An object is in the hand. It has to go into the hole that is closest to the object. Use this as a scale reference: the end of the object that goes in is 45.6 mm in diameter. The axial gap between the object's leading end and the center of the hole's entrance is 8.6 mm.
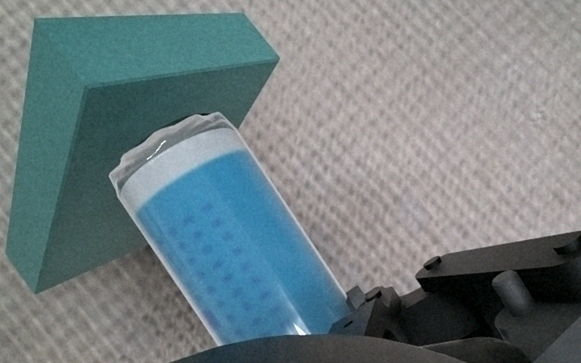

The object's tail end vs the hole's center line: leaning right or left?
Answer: left
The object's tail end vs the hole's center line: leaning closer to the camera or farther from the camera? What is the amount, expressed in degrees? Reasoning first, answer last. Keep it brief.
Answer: If it were straight, the object would be seen about 65° from end-on
It's seen about 72° from end-on
Its tail end leans 72 - 65 = 7° farther from the camera, so its leading end points closer to the camera
So: farther, 7°
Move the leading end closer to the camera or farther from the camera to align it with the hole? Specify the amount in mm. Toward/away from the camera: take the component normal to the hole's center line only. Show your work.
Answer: Leading end at (169, 147), hole at (172, 154)
Gap along the axis ≈ 8.6 mm
Pushed straight in, it lands at (154, 128)
Its miss has a component of 32.0 px closer to the camera
Scale that way ≈ 1.26 px/mm
Offset = 32.0 / 1.26 = 25.4 mm
So: farther, 25.4 mm
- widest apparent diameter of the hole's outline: 122 px
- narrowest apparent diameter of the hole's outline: 52 px
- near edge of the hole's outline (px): (154, 131)
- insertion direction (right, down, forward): [-0.62, -0.78, 0.08]
